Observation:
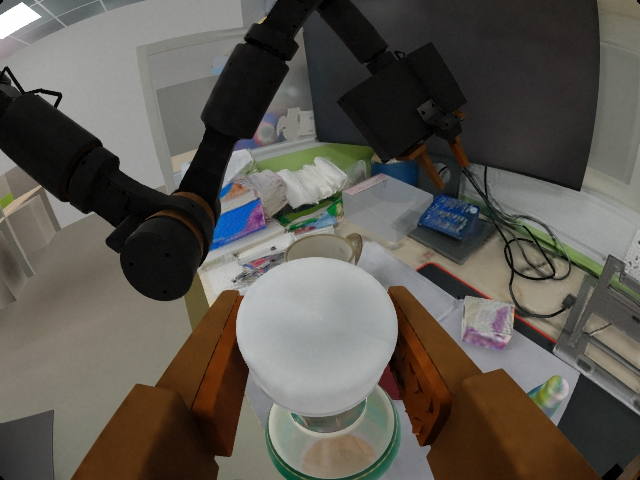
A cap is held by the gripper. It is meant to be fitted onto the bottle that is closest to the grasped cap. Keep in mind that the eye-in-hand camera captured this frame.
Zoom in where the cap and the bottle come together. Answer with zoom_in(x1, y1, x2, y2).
zoom_in(170, 190, 460, 480)
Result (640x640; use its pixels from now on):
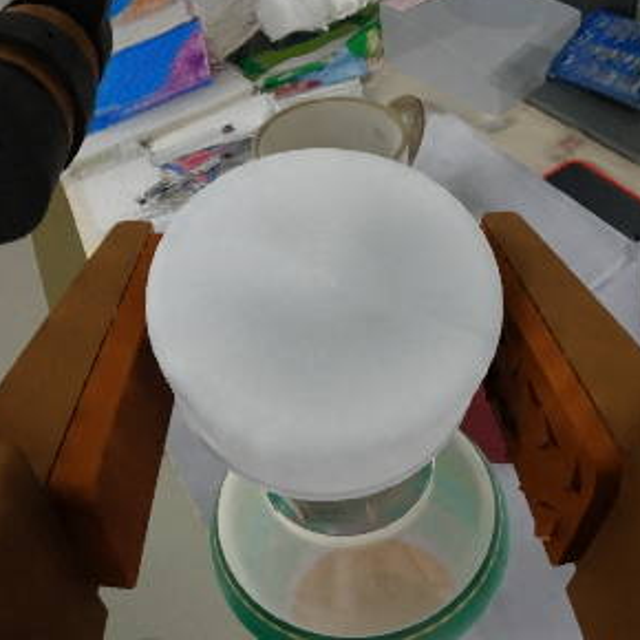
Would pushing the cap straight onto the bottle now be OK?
Not yet. Swing the cap's top 4.1° left and 11.7° to the far side, pivoting on its leading end. Move the cap 4.4 mm to the far side. Then guide it straight on.
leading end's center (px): (323, 354)
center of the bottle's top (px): (339, 431)
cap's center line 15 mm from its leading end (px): (324, 282)
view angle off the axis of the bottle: 26.8°
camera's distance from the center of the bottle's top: 8.7 cm
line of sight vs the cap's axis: 22.8°
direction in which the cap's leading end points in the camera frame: [-0.02, 0.72, 0.69]
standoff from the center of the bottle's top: 26.4 mm
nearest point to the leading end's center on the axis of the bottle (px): (320, 321)
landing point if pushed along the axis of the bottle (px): (342, 458)
